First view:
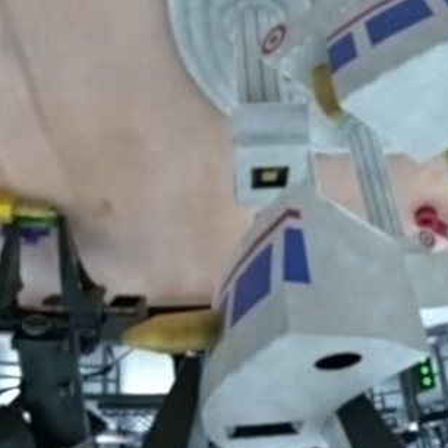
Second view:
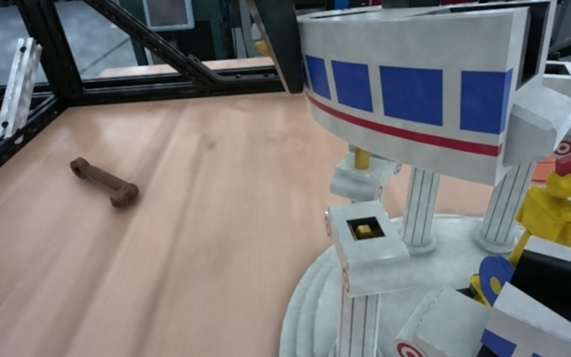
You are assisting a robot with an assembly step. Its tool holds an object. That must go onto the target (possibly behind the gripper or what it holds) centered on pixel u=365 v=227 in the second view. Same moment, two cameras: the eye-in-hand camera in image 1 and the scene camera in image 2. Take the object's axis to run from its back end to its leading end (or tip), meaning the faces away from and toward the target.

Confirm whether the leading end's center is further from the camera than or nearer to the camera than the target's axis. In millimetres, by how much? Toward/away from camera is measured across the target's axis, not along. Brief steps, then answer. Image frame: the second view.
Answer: The second view: leading end at [375, 111], target at [365, 227]
The first view: leading end at [286, 329], target at [269, 178]
Let g be the gap along the axis, d the offset away from the second view's camera, and s the offset to the right in the second view
s ≈ 0.7 mm
In the second view it looks 35.4 mm out along the axis: 0.75 g + 0.66 d = 35.4
In the first view it looks 40.3 mm out along the axis: 0.81 g - 0.53 d + 0.26 s = 40.3
Solving: g = 48.5 mm, d = -1.5 mm
=> 1.5 mm nearer
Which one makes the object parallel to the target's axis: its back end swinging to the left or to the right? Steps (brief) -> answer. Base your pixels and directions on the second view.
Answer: Leading end at [375, 111]
20 mm back along its center line: [375, 41]
If it were straight, that would be at [380, 43]
The difference has a component of 5.5 px to the left
At about 3.69 px/mm, that's 5.5 / 3.69 = 1.5 mm
Its back end leans asin(1.5 / 20) = 4° that way, so its leading end points to the right
=> right
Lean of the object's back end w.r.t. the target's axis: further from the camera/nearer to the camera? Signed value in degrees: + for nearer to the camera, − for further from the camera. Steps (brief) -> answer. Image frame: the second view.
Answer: Leading end at [375, 111]
20 mm back along its center line: [375, 41]
If it were straight, that would be at [380, 43]
The difference has a component of 2.7 px further from the camera
At about 0.95 px/mm, that's 2.7 / 0.95 = 2.8 mm
Its back end leans asin(2.8 / 20) = 8° that way, so its leading end points nearer to the camera
=> -8
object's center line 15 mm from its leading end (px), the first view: [292, 381]
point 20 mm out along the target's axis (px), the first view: [275, 233]
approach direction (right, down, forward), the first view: [-0.13, -0.87, 0.48]
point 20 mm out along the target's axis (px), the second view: [368, 184]
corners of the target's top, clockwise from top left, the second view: [326, 206], [379, 198], [411, 254], [348, 263]
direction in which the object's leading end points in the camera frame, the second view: [0.10, 0.90, 0.42]
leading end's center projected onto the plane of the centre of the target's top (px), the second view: [366, 231]
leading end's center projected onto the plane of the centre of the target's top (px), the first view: [269, 181]
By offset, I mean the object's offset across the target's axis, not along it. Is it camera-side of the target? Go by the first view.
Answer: No.
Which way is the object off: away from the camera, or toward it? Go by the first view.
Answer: away
